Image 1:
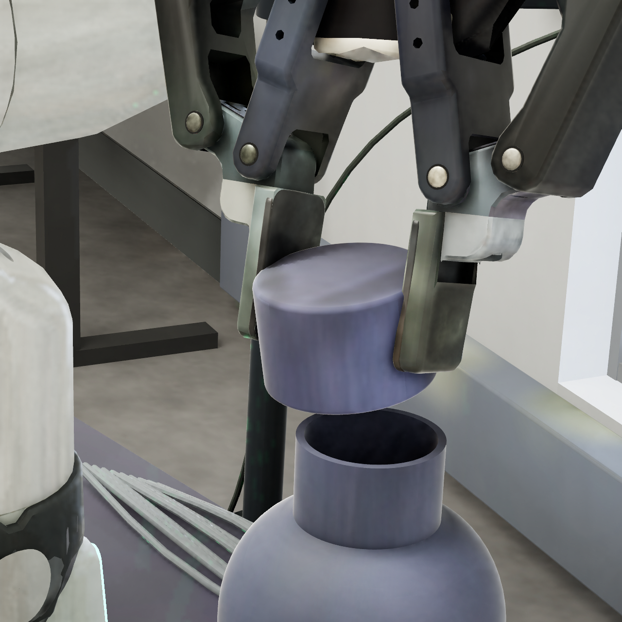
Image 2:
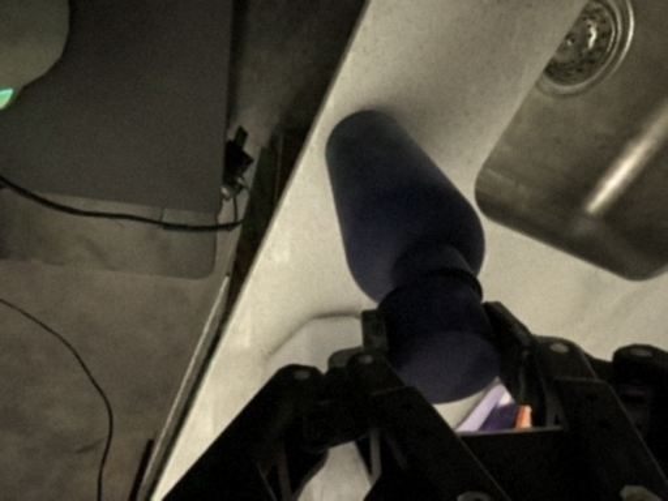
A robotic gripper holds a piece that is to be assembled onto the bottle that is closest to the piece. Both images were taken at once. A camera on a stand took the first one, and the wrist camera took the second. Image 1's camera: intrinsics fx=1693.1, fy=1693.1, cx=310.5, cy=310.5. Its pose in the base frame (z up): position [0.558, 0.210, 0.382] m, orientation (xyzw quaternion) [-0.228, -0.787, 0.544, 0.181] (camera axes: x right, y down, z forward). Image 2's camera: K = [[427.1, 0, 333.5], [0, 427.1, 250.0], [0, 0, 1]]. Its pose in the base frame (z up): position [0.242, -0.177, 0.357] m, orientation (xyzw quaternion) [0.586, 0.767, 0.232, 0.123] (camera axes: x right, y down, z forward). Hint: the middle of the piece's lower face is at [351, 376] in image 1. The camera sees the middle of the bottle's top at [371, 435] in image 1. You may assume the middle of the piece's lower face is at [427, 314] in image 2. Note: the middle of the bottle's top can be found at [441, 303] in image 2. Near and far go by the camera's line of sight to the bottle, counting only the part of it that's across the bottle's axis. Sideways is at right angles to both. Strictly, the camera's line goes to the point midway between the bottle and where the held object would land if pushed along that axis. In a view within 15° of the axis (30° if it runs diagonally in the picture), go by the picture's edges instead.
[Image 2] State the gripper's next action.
Tilt the piece's back end 7° right and 5° to the near side, pivoting on its leading end. Shift the piece 7 mm right and 7 mm to the far side. Then guide it straight on.
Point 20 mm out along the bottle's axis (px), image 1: [375, 359]
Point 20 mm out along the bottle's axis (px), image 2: [456, 334]
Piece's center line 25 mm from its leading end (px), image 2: [440, 366]
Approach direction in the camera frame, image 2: [-0.08, -0.50, 0.86]
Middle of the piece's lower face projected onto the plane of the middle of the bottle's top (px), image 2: [419, 297]
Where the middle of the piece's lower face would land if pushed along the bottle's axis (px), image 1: [348, 420]
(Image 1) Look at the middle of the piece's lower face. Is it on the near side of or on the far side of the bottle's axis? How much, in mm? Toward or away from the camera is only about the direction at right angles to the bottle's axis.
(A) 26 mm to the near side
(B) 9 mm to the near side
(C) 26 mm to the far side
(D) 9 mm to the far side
D
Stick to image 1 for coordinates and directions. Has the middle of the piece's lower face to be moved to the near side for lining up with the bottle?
Yes
